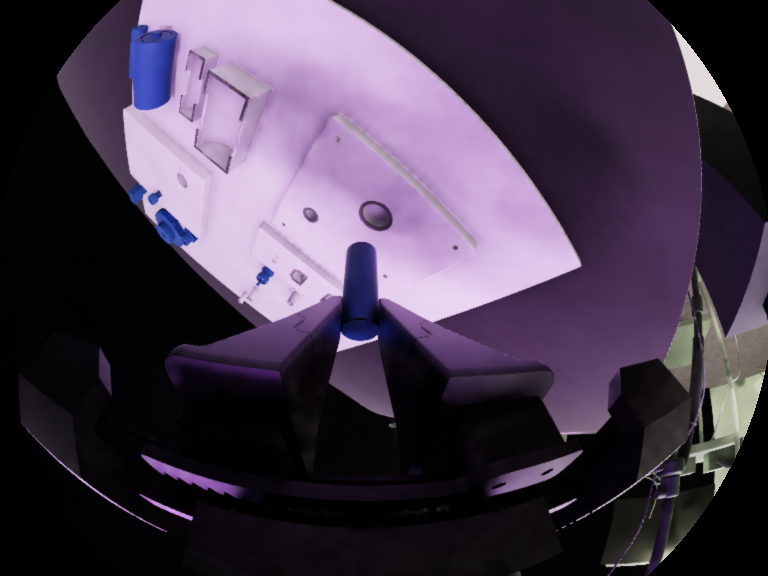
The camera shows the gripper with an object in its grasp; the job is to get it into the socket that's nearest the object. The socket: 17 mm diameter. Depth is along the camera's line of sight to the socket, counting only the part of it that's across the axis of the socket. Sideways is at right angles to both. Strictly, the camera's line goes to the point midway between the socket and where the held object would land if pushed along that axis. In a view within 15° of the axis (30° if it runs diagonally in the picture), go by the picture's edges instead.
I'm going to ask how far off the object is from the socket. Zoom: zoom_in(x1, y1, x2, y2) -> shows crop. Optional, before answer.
zoom_in(240, 200, 420, 380)
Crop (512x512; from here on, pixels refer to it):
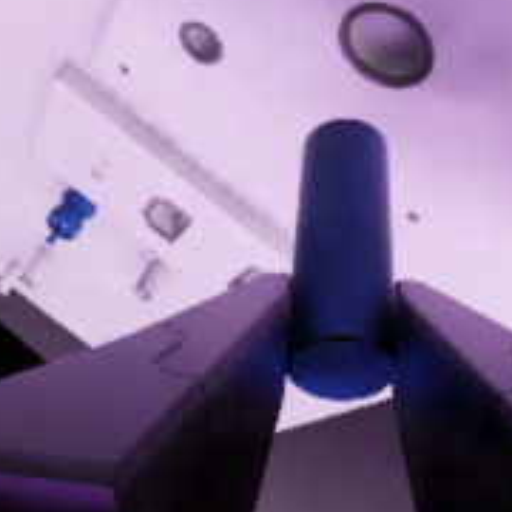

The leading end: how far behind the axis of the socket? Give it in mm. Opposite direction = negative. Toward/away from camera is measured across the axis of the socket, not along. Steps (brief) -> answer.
Leading end at [345, 151], socket at [385, 46]
Gap along the axis ≈ 29.4 mm
Pushed straight in, it lands at [402, 61]
Its miss has a component of 3.9 px away from the viewer
Scale that way ≈ 3.52 px/mm
Offset = 3.9 / 3.52 = 1.1 mm
=> 1.1

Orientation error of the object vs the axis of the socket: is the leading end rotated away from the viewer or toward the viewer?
Away

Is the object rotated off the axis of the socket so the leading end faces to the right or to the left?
Left

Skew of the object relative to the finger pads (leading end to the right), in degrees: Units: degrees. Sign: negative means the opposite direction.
-1

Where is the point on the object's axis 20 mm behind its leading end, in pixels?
[343, 226]

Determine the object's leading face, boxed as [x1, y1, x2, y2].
[302, 116, 388, 183]

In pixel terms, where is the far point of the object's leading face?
[330, 181]

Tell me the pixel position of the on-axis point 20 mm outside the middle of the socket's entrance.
[346, 103]

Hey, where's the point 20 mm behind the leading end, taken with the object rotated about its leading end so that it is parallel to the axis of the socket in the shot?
[299, 228]
